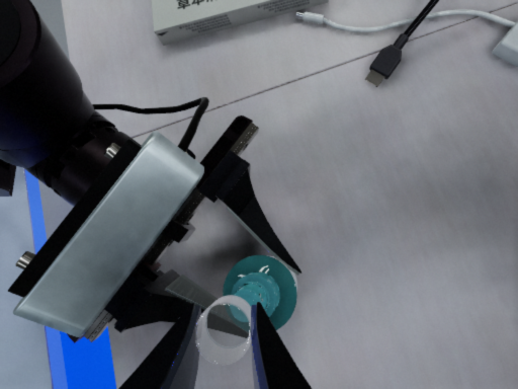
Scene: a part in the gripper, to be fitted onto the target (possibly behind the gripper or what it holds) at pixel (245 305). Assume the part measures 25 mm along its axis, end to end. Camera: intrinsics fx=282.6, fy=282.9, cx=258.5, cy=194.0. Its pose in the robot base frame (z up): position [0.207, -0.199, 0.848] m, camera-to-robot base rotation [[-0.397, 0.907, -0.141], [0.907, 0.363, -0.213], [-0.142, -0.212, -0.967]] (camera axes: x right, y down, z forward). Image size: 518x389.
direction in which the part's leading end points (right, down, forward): [-0.01, 0.27, 0.96]
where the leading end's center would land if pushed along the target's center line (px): (235, 316)
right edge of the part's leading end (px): (254, 321)
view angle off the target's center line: 14°
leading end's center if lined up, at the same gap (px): (240, 309)

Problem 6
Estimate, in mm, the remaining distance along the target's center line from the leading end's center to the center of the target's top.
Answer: Hard to tell when looking along the axis: about 1 to 16 mm. A look from the side would help.

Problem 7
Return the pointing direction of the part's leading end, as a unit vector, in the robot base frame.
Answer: [0.11, -0.11, -0.99]

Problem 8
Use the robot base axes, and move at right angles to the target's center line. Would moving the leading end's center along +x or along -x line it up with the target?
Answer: -x

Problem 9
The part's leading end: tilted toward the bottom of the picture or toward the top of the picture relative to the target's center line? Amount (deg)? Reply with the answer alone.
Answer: down, 3°

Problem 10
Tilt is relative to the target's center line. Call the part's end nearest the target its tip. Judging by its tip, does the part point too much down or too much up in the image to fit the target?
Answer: down
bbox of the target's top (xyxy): [229, 288, 260, 322]

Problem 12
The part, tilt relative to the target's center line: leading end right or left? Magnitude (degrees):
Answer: left, 9°

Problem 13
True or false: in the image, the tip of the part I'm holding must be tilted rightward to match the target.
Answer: True

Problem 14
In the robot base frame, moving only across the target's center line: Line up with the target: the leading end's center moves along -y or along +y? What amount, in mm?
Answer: +y, 2 mm

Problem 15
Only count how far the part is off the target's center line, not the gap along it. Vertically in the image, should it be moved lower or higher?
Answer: Higher

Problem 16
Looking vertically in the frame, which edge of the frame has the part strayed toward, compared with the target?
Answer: The bottom edge
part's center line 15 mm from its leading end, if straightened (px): (220, 330)

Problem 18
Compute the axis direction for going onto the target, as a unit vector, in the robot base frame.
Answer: [0.00, 0.00, -1.00]
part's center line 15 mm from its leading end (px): (226, 327)
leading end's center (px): (230, 321)
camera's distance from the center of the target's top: 13.8 cm

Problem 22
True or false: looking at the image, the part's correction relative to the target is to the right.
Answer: True
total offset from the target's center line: 6 mm
